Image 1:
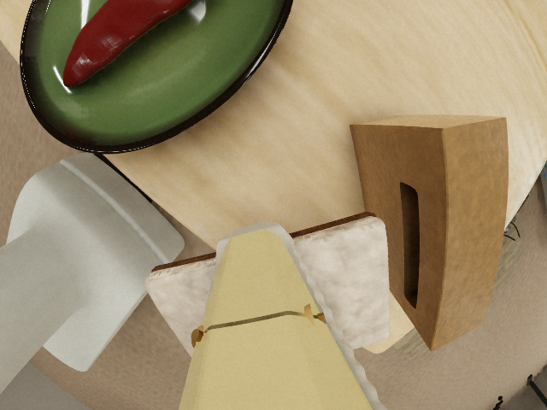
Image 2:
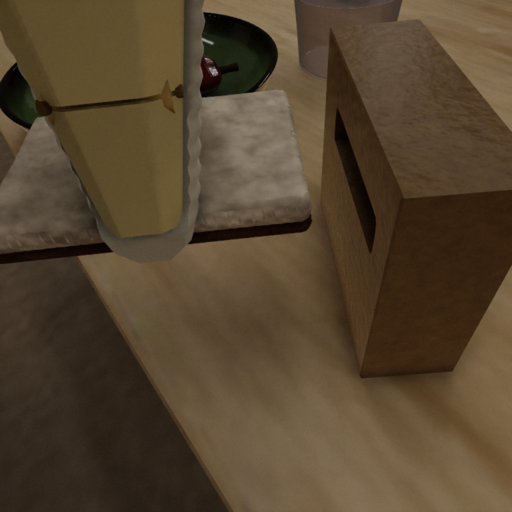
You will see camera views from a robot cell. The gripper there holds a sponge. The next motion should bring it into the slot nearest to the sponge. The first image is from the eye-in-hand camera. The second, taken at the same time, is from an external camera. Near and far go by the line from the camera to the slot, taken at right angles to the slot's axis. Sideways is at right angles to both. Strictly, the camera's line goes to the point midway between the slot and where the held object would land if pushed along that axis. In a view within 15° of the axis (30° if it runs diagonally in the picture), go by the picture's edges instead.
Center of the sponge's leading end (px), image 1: (387, 281)
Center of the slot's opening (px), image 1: (411, 252)
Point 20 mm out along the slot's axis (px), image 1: (377, 264)
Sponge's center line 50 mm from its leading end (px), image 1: (283, 311)
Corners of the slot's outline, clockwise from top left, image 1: (399, 180), (417, 189), (416, 312), (403, 295)
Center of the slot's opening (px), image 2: (351, 172)
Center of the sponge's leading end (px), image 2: (300, 151)
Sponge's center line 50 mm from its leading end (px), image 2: (164, 166)
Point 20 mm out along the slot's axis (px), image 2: (300, 176)
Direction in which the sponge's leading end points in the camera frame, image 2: [0.99, -0.11, -0.02]
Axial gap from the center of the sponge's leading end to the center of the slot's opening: 20.5 mm
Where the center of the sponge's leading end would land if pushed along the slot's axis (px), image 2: (356, 146)
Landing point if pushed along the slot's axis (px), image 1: (423, 267)
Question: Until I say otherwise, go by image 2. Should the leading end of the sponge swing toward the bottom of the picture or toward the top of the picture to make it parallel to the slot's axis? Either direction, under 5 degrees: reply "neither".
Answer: neither
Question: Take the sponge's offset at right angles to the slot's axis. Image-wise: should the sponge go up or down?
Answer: Down
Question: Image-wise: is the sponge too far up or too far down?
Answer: Too far up
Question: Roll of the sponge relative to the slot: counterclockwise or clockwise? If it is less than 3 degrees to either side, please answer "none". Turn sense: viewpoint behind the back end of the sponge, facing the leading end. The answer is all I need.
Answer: none
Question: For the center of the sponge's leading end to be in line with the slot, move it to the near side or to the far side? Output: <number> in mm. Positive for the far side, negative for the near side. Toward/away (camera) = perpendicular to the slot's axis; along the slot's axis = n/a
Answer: 9.1
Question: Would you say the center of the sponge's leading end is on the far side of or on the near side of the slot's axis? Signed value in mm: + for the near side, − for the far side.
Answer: 9.1
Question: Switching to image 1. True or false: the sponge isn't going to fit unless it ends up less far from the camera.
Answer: False
